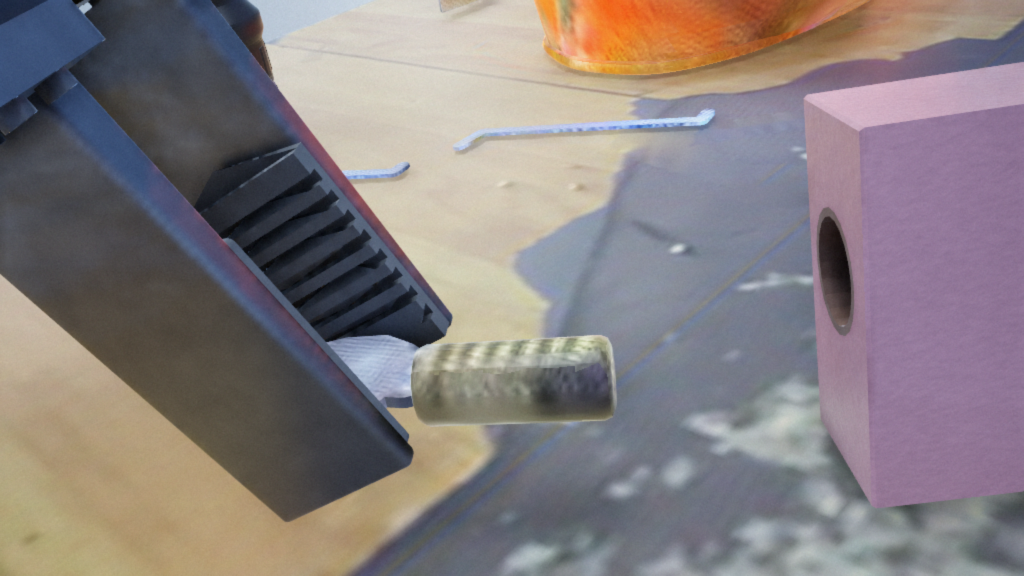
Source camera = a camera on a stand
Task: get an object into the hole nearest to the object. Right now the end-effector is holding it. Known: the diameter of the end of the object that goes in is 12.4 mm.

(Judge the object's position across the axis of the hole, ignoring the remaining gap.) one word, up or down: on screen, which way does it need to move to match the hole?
up

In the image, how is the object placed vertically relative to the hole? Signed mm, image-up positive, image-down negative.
-11.0 mm

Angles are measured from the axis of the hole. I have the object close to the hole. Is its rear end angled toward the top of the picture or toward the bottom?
Top

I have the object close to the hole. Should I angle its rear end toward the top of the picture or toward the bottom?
Bottom

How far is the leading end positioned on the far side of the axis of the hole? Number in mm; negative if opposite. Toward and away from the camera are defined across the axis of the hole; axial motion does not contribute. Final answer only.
-1.4

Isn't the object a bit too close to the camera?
Yes

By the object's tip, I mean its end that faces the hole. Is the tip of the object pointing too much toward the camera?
Yes

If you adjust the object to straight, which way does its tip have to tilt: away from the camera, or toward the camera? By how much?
Away from the camera, 5 degrees

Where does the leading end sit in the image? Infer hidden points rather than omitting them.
(614, 377)

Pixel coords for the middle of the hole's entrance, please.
(834, 271)

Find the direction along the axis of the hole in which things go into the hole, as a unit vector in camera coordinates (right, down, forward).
[0.99, -0.14, -0.08]

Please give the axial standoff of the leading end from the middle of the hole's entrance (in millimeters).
33.6 mm

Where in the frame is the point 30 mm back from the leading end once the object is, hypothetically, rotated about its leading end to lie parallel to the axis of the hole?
(412, 403)

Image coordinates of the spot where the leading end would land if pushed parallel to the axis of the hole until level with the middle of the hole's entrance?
(848, 346)
